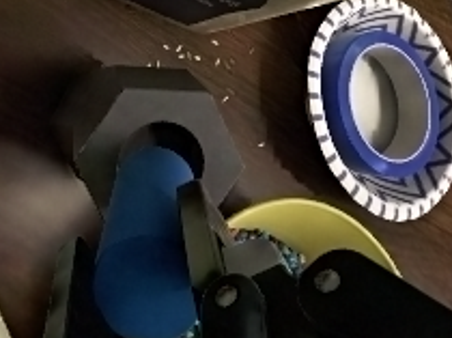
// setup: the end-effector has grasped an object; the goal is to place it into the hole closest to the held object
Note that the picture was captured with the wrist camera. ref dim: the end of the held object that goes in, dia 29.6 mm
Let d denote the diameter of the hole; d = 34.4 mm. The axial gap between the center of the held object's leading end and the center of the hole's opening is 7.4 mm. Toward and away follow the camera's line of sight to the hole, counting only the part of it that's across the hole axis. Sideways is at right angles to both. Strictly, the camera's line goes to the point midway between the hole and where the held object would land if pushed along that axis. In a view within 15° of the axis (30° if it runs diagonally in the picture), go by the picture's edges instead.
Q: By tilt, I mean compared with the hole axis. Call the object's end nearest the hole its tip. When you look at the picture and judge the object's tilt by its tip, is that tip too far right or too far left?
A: The tip is too far right.
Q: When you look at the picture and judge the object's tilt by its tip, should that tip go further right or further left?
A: The tip should go further left.
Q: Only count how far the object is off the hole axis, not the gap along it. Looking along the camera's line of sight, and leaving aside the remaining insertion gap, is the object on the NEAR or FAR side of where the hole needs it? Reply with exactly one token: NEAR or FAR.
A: FAR
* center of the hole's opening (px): (161, 164)
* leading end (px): (155, 184)
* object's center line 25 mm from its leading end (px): (152, 219)
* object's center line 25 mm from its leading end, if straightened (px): (167, 219)
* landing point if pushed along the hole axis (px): (152, 175)
